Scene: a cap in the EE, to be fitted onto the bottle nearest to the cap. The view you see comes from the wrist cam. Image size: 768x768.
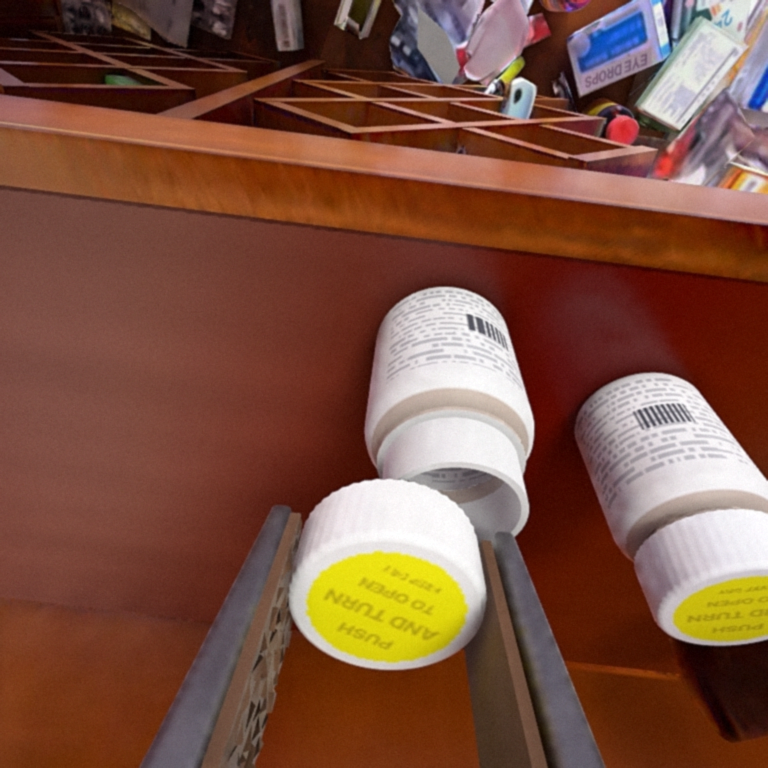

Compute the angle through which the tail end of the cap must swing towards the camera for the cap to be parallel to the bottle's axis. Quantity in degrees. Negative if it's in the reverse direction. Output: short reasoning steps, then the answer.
If it were straight, the cap would be seen about 56° from end-on
It's seen about 46° from end-on
Its tail end leans 56 - 46 = 10° towards the camera, so its leading end points away from the camera
=> -10
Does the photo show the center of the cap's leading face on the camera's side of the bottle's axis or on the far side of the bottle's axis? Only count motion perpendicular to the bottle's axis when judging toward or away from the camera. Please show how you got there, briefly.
Leading end at (388, 549), bottle at (453, 513)
Gap along the axis ≈ 4.7 mm
Pushed straight on, it lands at (389, 531)
Its miss has a component of 18.6 px away from the camera
Scale that way ≈ 2.91 px/mm
Offset = 18.6 / 2.91 = 6.4 mm
=> Far side
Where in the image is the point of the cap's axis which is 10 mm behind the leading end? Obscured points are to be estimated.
(387, 588)
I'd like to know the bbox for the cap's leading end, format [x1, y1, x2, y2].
[301, 478, 477, 609]
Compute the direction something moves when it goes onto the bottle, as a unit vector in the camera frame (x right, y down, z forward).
[0.06, -0.60, 0.80]
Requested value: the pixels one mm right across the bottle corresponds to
4.8
